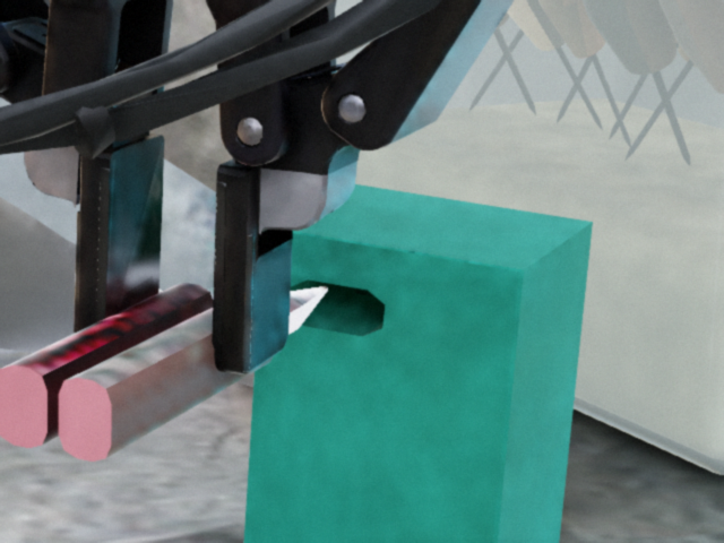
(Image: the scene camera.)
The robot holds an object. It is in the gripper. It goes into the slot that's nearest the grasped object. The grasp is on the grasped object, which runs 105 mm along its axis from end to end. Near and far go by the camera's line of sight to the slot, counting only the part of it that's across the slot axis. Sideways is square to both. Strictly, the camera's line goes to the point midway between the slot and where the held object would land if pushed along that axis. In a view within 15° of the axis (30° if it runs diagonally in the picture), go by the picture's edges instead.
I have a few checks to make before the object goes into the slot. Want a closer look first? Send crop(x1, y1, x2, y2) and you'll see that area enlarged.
crop(70, 80, 450, 460)
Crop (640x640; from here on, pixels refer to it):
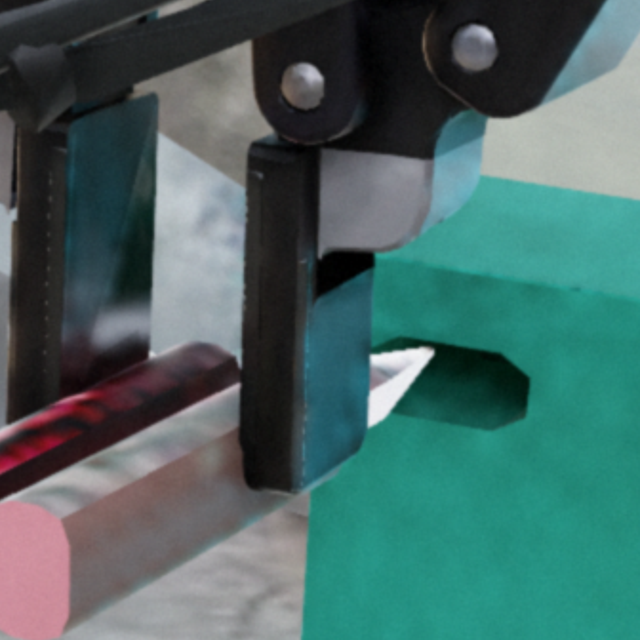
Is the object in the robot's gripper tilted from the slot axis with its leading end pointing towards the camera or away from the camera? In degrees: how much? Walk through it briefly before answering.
If it were straight, the object would be seen about 27° from end-on
It's seen about 27° from end-on
Its tail end leans 27 - 27 = 0°
Answer: 0°
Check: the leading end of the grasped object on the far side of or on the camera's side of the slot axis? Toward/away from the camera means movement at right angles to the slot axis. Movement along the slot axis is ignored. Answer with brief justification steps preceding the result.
Leading end at x=391, y=344, slot at x=445, y=383
Gap along the axis ≈ 3.4 mm
Pushed straight in, it lands at x=402, y=338
Its miss has a component of 15.7 px away from the camera
Scale that way ≈ 7.18 px/mm
Offset = 15.7 / 7.18 = 2.2 mm
Answer: Far side
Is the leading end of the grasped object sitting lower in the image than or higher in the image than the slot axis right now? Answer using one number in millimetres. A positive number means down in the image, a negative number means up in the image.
-7.6
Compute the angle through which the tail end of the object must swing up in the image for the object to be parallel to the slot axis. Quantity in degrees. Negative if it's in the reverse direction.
0
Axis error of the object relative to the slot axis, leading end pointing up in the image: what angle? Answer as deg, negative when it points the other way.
0
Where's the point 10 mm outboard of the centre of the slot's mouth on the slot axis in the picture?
x=414, y=402
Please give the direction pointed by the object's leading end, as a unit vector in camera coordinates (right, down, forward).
[0.37, -0.20, 0.91]
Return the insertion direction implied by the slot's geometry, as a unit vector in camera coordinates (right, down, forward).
[0.37, -0.21, 0.90]
